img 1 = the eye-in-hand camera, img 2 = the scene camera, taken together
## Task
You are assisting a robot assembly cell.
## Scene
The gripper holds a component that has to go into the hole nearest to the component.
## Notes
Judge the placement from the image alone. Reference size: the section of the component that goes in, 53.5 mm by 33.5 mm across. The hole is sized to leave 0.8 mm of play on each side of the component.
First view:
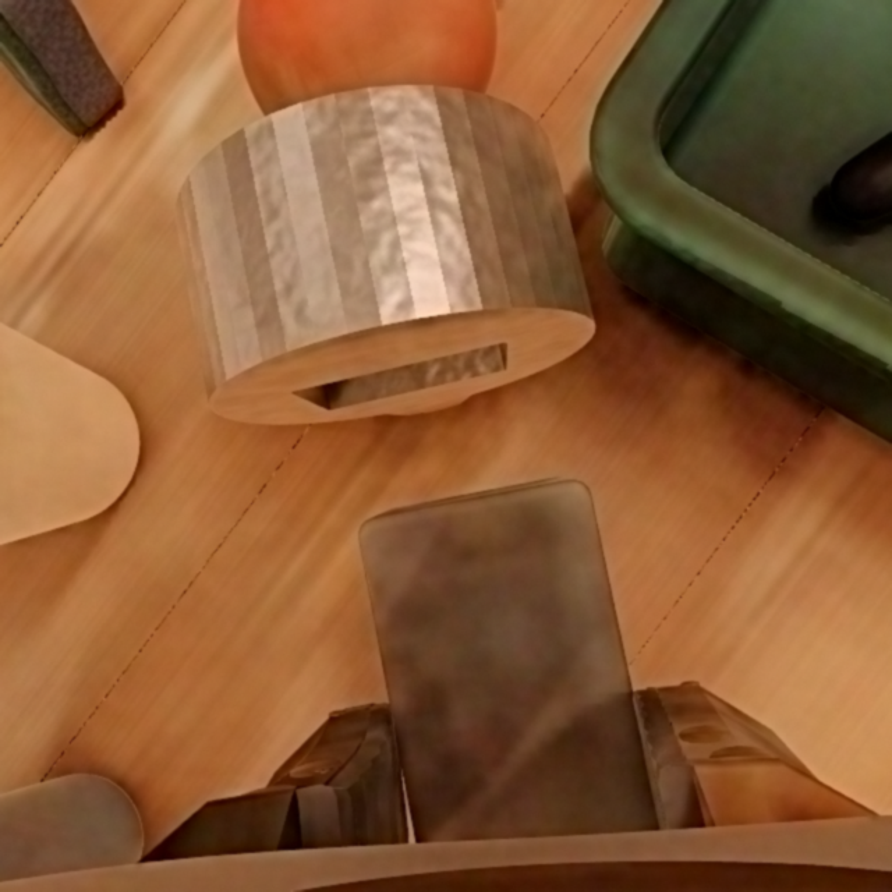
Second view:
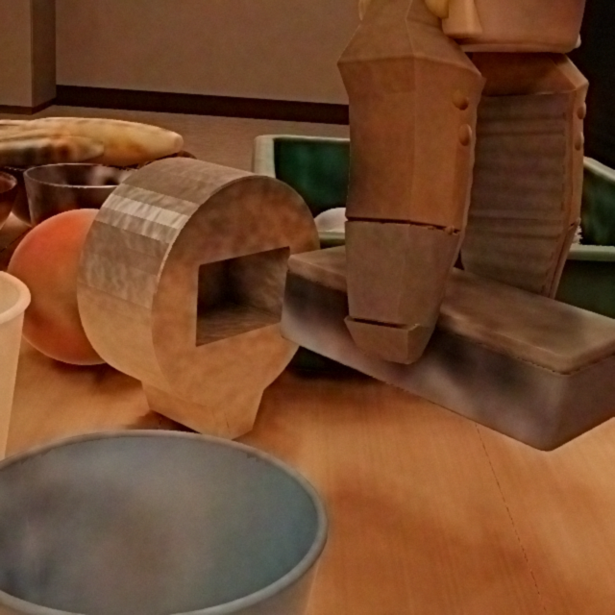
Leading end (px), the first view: (471, 495)
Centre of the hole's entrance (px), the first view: (407, 380)
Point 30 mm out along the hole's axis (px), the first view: (430, 487)
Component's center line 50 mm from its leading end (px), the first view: (511, 695)
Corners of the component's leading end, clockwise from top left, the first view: (357, 520), (382, 509), (564, 474), (584, 477)
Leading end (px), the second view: (324, 285)
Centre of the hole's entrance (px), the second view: (244, 294)
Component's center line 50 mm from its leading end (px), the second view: (422, 322)
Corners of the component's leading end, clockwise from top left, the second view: (285, 254), (368, 239), (358, 312), (276, 334)
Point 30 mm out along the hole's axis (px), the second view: (296, 312)
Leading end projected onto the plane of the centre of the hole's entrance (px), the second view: (263, 266)
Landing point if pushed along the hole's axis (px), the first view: (442, 363)
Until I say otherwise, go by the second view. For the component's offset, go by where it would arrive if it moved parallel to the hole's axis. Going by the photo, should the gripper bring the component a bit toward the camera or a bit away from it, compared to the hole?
A bit toward the camera, 6 mm.
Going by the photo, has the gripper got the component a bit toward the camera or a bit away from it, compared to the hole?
A bit away from the camera, 6 mm.
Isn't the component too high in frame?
Yes
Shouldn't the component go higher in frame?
No
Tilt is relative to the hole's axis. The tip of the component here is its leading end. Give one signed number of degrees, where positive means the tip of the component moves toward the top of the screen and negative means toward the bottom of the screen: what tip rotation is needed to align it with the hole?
-3
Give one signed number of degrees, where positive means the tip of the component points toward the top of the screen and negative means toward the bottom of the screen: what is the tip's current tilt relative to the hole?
3
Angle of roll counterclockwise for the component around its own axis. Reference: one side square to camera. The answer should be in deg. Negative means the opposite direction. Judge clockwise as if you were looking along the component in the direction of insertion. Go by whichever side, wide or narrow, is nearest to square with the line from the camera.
22
